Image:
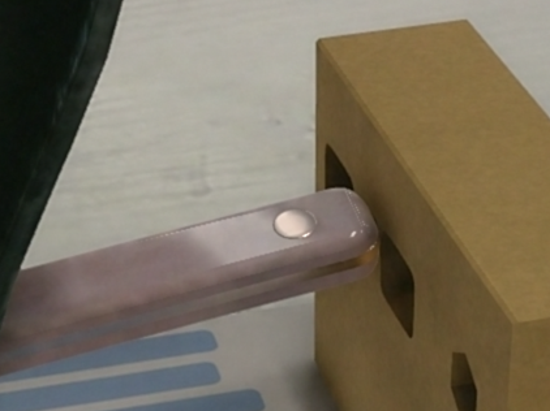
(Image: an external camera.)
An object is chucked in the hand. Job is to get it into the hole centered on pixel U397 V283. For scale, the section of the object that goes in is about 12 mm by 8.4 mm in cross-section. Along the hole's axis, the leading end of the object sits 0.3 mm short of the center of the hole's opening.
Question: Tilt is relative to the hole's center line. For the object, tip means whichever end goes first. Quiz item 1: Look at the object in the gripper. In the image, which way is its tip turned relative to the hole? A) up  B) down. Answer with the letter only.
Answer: A

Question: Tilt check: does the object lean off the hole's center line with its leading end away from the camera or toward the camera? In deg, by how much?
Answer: Toward, 6°

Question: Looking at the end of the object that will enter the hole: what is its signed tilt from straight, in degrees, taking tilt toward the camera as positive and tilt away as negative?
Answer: 6°

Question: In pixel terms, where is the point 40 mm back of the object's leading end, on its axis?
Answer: [89, 301]

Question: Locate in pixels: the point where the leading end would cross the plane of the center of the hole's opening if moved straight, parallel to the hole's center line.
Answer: [378, 225]

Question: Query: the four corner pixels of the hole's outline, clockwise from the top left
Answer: [381, 223], [415, 276], [413, 344], [379, 290]

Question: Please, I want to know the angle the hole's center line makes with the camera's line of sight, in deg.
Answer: 74°

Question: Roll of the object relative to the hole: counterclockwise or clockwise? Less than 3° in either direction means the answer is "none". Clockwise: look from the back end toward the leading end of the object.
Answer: Clockwise

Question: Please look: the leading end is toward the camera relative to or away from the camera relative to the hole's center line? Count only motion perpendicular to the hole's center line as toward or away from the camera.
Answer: Away

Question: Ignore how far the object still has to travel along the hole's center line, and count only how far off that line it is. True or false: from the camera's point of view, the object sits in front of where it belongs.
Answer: False
